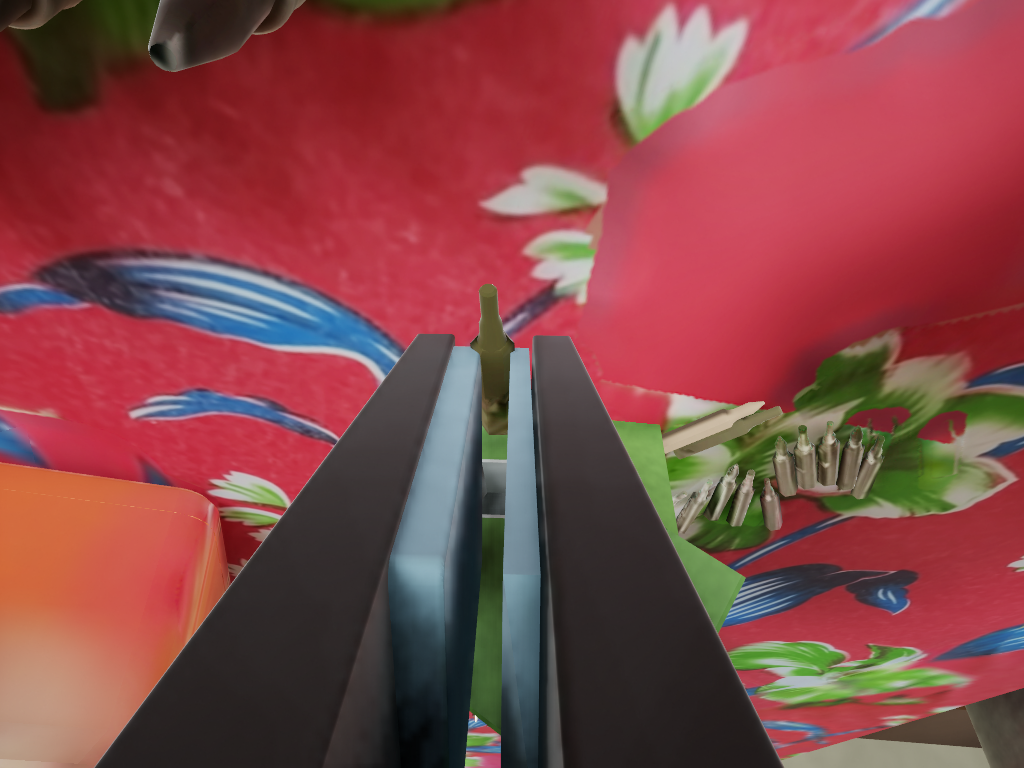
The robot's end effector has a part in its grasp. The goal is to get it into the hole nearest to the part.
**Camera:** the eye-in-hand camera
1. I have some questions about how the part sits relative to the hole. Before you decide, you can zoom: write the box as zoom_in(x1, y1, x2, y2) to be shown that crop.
zoom_in(320, 210, 720, 610)
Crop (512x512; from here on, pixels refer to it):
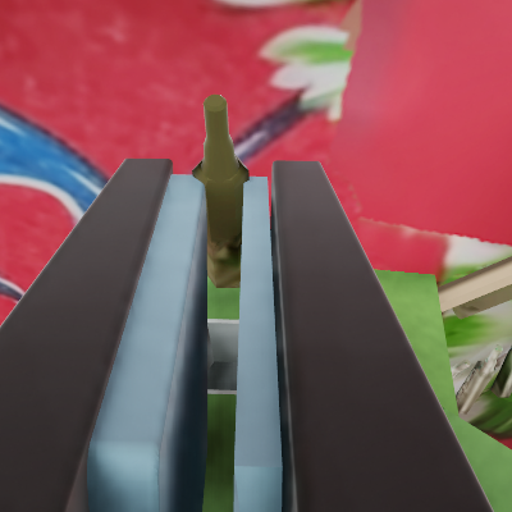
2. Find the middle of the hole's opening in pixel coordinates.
[229, 356]
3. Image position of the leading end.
[228, 273]
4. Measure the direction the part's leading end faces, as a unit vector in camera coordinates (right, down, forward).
[0.02, 0.57, 0.82]
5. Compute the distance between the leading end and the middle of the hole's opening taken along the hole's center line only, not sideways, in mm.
15 mm
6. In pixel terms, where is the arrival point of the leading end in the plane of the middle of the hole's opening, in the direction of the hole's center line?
[233, 325]
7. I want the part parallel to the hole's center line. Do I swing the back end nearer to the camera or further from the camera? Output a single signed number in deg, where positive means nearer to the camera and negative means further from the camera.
+7.6
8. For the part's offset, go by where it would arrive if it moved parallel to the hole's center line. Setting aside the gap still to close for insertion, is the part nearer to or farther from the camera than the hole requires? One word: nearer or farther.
farther
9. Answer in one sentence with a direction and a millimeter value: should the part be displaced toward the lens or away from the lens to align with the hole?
It should be displaced 4 mm toward the lens.
